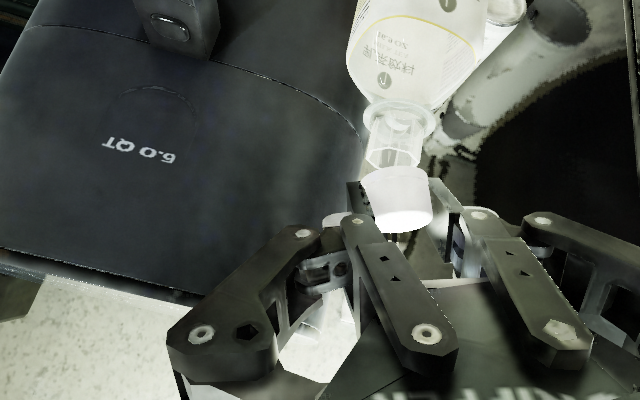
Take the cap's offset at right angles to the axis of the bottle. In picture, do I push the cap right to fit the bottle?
No

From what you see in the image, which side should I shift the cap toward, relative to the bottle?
The left

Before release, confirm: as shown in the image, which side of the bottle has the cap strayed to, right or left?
Right

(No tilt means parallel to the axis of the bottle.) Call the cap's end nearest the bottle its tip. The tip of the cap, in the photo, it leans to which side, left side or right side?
left

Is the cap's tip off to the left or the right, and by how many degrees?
The left, 15.2°

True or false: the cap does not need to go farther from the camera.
True

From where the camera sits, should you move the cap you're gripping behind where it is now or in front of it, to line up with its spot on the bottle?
In front
